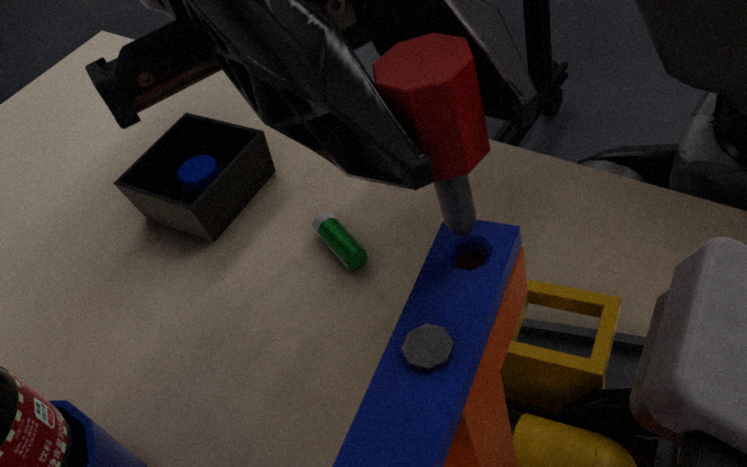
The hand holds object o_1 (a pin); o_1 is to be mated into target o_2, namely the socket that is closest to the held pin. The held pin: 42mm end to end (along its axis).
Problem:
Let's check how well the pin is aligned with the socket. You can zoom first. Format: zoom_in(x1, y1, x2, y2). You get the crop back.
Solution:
zoom_in(330, 90, 550, 310)
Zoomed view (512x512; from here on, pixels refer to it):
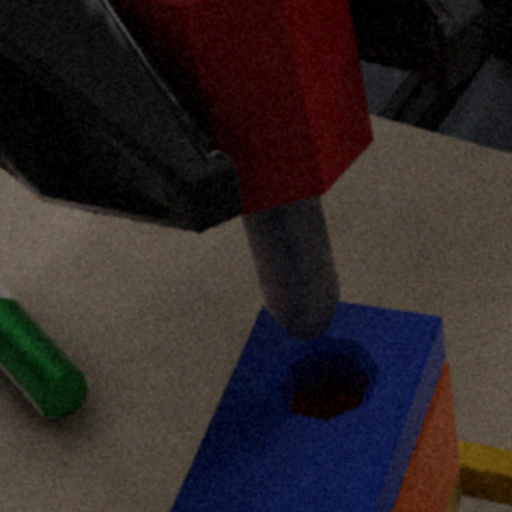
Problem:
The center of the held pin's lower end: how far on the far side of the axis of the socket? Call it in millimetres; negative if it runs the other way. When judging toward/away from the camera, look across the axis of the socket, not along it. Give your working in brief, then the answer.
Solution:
Leading end at (309, 325), socket at (322, 377)
Gap along the axis ≈ 7.7 mm
Pushed straight in, it lands at (320, 378)
Its miss has a component of 0.0 px toward the camera
Scale that way ≈ 8.0 px/mm
Offset = 0.0 / 8.0 = 0.0 mm
=> 0.0
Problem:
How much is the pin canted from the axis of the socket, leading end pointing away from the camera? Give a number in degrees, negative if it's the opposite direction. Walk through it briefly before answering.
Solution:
If it were straight, the pin would be seen about 42° from end-on
It's seen about 46° from end-on
Its back end leans 46 - 42 = 4° away from the camera, so its leading end points toward the camera
=> -4
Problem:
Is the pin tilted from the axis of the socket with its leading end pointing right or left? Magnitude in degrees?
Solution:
2° right
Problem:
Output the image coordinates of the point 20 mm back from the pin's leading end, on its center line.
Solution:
(268, 159)
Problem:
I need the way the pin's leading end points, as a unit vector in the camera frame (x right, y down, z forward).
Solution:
[0.26, 0.69, 0.67]
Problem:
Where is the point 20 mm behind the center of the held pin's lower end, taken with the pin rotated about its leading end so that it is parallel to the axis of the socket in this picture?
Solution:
(277, 168)
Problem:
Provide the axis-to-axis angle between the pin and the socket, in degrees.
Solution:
4
